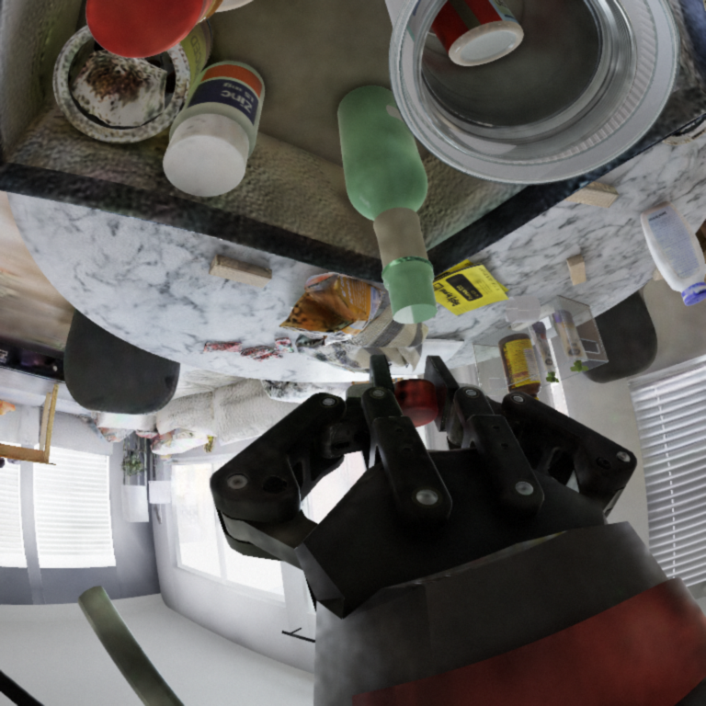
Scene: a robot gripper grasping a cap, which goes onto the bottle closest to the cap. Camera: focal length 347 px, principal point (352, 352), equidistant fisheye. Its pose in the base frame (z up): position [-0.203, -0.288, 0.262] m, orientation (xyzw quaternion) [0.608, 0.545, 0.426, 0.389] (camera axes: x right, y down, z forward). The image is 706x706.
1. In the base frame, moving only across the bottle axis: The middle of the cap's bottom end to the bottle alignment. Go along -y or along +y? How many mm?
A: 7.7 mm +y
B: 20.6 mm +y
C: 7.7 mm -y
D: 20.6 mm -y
A
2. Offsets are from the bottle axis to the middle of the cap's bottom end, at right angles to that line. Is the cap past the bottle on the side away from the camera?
Yes
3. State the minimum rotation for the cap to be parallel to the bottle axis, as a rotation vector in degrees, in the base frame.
[-3, 17, 0]
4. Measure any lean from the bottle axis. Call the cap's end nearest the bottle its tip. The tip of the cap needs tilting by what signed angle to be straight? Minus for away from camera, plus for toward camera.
+17°
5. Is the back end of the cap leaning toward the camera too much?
Yes
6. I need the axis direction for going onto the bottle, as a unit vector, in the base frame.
[0.00, 0.00, -1.00]
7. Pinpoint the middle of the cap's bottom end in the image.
(409, 392)
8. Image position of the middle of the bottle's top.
(415, 314)
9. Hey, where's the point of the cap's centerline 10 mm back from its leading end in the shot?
(411, 411)
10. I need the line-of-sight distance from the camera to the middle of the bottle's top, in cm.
16.6 cm
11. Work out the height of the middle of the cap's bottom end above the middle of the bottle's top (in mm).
35.6 mm
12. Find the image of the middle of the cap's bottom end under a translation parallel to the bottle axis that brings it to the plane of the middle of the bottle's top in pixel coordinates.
(398, 320)
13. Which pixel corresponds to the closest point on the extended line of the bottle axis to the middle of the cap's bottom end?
(427, 387)
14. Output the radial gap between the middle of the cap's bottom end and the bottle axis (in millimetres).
9.4 mm
